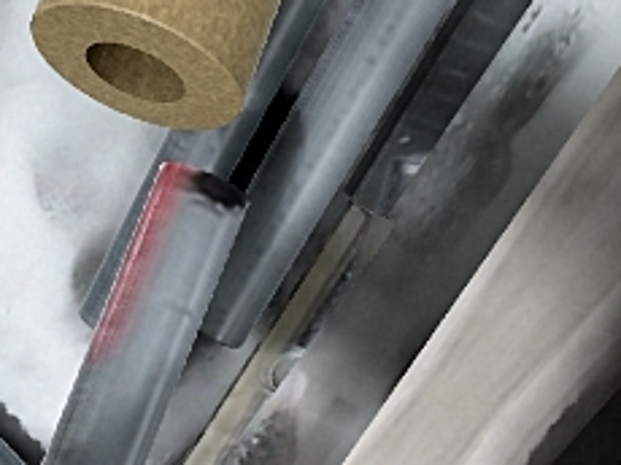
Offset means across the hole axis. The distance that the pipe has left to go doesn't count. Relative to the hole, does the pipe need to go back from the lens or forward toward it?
Forward toward the lens, 7.4 mm.
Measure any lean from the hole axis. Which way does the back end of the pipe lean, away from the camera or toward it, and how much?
Away from the camera, 5 degrees.
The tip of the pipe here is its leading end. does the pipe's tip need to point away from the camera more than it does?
yes
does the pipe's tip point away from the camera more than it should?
no
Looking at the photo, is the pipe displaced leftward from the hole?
No
